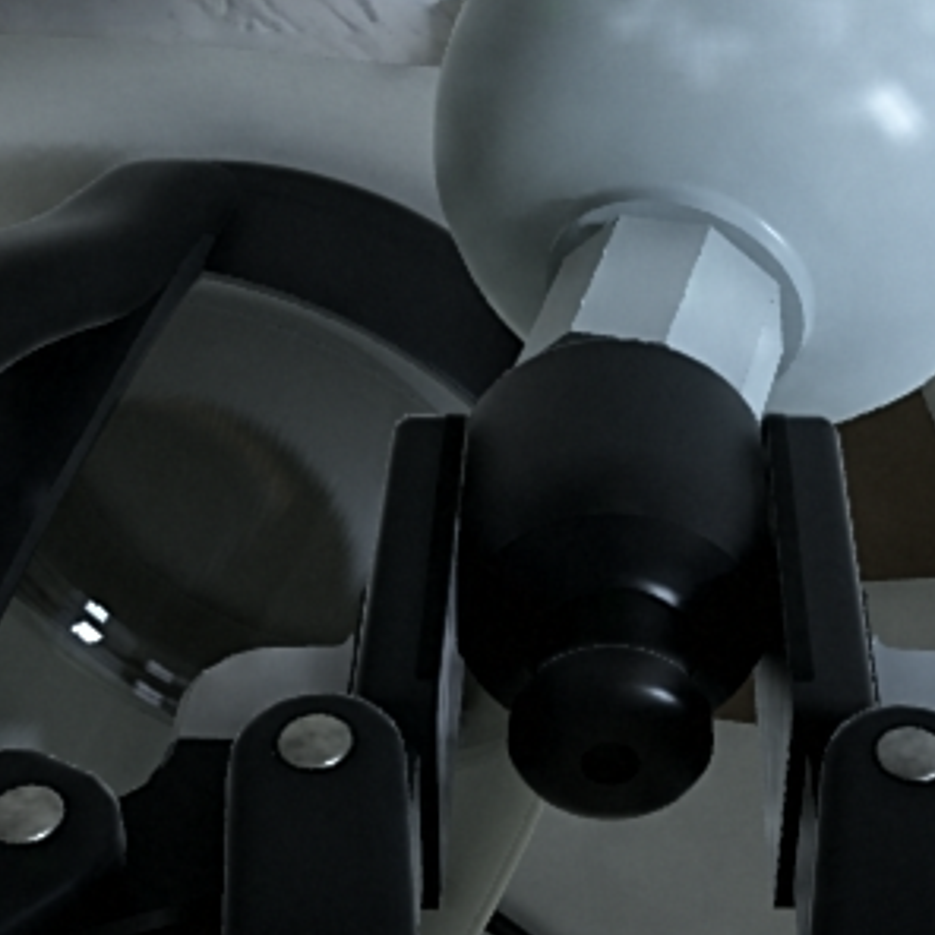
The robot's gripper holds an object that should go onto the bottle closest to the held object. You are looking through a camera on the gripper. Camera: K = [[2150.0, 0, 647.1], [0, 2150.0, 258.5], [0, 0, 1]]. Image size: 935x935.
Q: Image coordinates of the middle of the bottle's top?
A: (627, 421)
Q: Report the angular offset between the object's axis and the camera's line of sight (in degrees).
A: 38.0
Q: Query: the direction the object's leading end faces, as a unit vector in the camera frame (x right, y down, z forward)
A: [-0.01, -0.54, 0.84]
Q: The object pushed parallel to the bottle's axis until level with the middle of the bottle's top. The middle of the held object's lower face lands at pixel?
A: (627, 421)
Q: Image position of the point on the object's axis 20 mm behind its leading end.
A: (611, 612)
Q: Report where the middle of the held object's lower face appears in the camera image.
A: (612, 459)
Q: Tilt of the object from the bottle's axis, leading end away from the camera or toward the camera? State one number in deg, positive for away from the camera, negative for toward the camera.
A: 13.6
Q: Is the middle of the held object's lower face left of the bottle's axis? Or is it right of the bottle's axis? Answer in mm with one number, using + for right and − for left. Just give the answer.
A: 0.0
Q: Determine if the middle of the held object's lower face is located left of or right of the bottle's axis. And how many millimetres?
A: 0.0 mm
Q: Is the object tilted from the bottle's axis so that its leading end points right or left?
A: Left
